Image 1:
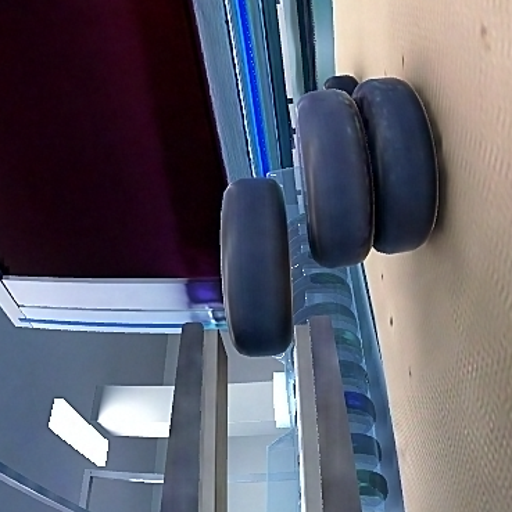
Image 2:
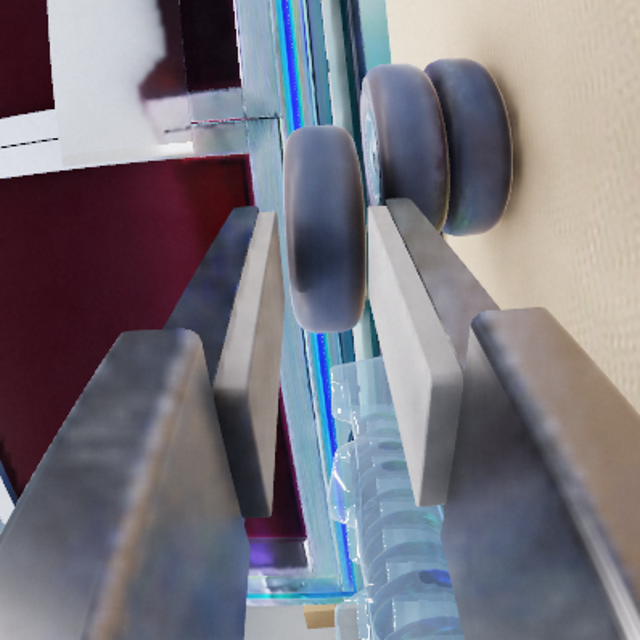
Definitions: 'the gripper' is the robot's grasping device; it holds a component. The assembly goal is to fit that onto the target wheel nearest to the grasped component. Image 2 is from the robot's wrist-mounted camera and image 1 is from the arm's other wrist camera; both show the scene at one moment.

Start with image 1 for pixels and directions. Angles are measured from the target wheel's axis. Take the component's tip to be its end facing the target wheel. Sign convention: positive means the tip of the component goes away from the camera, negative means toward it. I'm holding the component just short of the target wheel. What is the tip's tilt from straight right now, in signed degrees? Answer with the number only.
2
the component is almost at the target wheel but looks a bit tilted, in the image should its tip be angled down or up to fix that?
its tip should be angled up.
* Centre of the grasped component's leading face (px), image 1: (288,265)
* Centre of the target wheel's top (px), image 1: (302,181)
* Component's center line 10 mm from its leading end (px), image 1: (247,267)
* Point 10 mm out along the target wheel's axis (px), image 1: (261,186)
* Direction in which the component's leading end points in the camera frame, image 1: [1.00, -0.07, -0.06]
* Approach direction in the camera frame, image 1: [0.99, -0.11, -0.10]
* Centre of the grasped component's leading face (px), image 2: (358,227)
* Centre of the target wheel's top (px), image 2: (369,156)
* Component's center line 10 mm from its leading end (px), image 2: (311,230)
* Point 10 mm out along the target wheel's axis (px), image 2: (327,161)
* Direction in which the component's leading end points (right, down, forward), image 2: [1.00, -0.06, 0.03]
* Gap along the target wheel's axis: 5.5 mm
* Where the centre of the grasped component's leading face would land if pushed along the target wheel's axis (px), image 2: (383,224)
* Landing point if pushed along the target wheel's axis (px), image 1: (310,262)
